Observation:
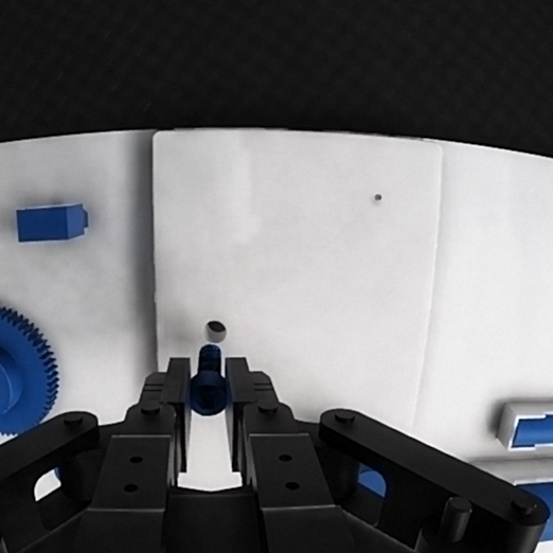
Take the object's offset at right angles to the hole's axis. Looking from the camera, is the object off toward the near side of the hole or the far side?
Far side

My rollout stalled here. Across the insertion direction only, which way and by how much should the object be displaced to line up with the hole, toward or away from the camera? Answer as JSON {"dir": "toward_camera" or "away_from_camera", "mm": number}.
{"dir": "toward_camera", "mm": 4.3}

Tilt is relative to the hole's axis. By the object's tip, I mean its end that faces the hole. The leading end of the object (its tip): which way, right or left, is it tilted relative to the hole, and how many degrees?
Left, 9°

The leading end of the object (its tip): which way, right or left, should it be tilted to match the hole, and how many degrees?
Right, 9°

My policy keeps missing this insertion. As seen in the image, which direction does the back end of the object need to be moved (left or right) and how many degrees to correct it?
Left, 9 degrees

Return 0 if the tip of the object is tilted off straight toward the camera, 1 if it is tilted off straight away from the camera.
0
